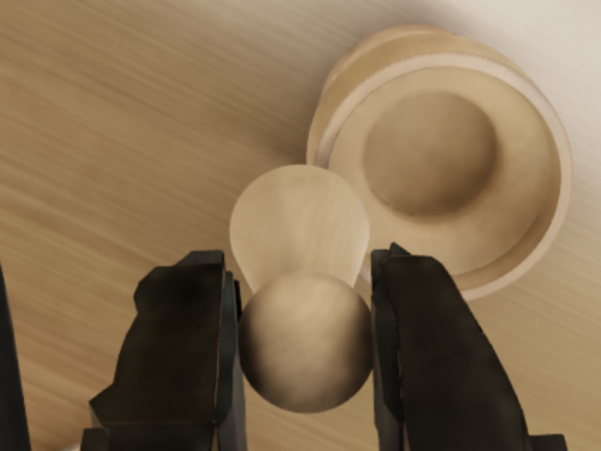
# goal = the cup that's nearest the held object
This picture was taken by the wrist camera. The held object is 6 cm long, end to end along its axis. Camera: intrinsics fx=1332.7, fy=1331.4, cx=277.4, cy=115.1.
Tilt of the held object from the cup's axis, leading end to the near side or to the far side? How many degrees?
1.2° to the near side
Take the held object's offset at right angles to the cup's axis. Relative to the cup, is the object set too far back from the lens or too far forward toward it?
Too far back from the lens, 1 mm.
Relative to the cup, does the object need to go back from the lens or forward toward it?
Forward toward the lens, 1 mm.
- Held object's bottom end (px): (299, 231)
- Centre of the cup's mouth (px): (443, 181)
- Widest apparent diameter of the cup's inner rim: 235 px
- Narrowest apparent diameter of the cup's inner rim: 223 px
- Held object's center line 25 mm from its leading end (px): (302, 280)
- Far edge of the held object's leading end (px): (315, 294)
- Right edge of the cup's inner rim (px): (558, 153)
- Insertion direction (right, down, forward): [0.00, -0.21, 0.98]
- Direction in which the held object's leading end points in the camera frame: [-0.01, -0.23, 0.97]
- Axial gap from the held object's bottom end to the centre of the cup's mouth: 5 mm
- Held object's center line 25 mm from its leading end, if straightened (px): (301, 277)
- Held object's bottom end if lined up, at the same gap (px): (447, 189)
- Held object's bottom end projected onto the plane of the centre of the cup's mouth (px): (298, 222)
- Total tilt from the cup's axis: 1.2°
